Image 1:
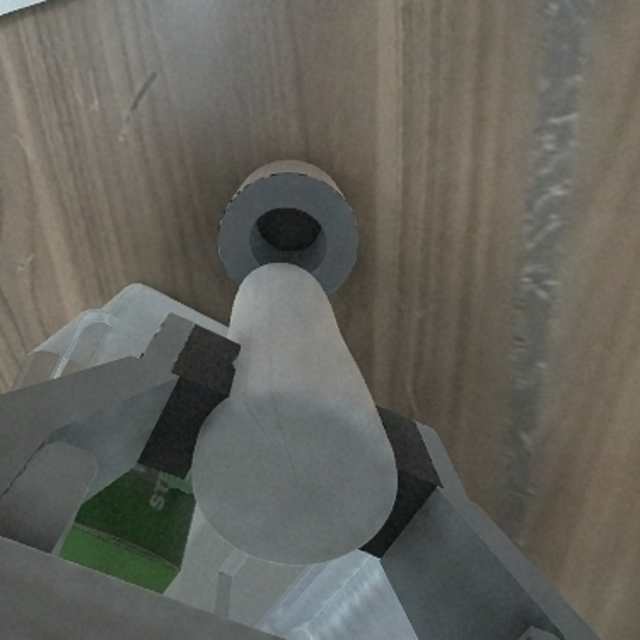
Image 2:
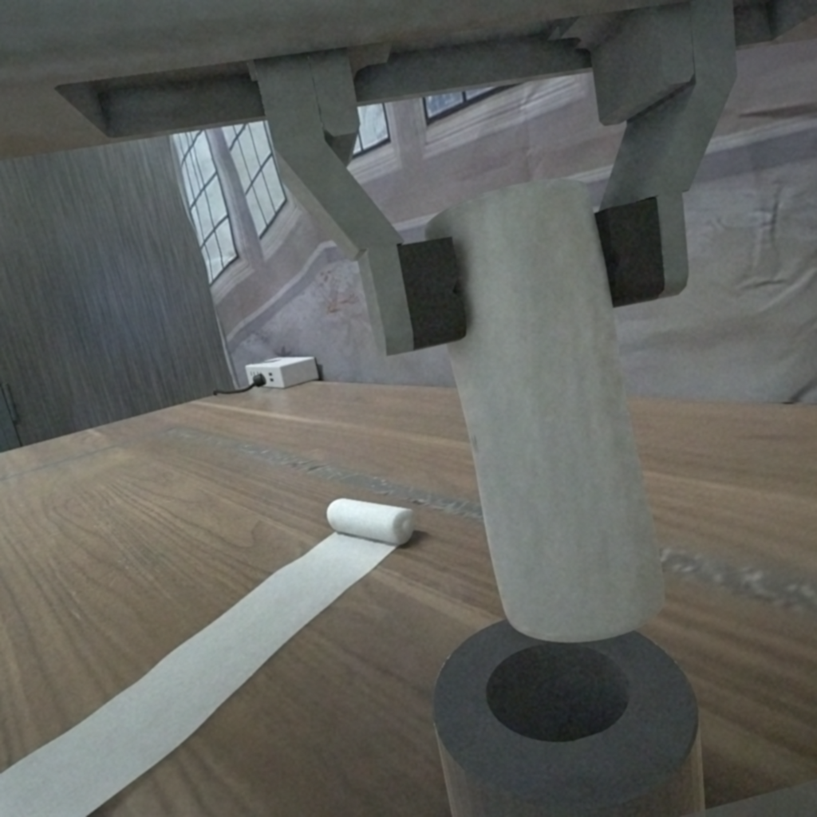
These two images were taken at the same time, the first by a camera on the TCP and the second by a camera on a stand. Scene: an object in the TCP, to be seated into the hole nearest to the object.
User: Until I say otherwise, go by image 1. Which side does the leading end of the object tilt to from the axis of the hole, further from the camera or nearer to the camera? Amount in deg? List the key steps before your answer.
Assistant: Leading end at (281, 302)
50 mm back along its center line: (288, 378)
If it were straight, that would be at (276, 407)
The difference has a component of 27.3 px nearer to the camera
At about 3.75 px/mm, that's 27.3 / 3.75 = 7.3 mm
Its rear end leans asin(7.3 / 50) = 8° that way, so its leading end points further from the camera
=> 8° further
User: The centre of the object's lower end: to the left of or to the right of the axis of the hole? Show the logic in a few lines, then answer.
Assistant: Leading end at (281, 302), hole at (288, 243)
Gap along the axis ≈ 27.8 mm
Pushed straight in, it lands at (283, 271)
Its miss has a component of 3.8 px to the left
Scale that way ≈ 2.41 px/mm
Offset = 3.8 / 2.41 = 1.6 mm
=> Left
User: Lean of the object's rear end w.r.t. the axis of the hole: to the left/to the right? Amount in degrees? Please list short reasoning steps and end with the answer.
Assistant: Leading end at (281, 302)
50 mm back along its center line: (288, 378)
If it were straight, that would be at (276, 407)
The difference has a component of 10.7 px to the right
At about 4.5 px/mm, that's 10.7 / 4.5 = 2.4 mm
Its rear end leans asin(2.4 / 50) = 3° that way, so its leading end points to the left
=> 3° right
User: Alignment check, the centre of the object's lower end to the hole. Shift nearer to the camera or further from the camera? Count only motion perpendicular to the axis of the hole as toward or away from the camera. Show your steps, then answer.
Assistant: Image 1: leading end at (281, 302), hole at (288, 243)
Image 2: leading end at (583, 605), hole at (555, 687)
Let g be the gap along the axis, d the offset away from image 1's camera, and s the offset to the right in image 1
s ≈ -1.6 mm
In image 1 it looks 20.6 mm out along the axis: 0.32 g + 0.95 d + 0.01 s = 20.6
In image 2 it looks 14.4 mm out along the axis: 0.75 g - 0.47 d + 0.46 s = 14.4
Solving: g = 27.9 mm, d = 12.3 mm
=> Nearer
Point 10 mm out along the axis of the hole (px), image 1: (288, 252)
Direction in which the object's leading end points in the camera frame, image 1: [-0.04, -0.15, 0.99]
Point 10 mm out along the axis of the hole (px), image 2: (550, 649)
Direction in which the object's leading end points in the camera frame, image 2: [0.21, 0.97, 0.08]
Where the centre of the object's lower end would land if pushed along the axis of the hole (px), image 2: (596, 720)
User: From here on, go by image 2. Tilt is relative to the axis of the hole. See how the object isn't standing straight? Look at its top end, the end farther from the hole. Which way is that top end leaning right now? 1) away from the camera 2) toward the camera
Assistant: 1
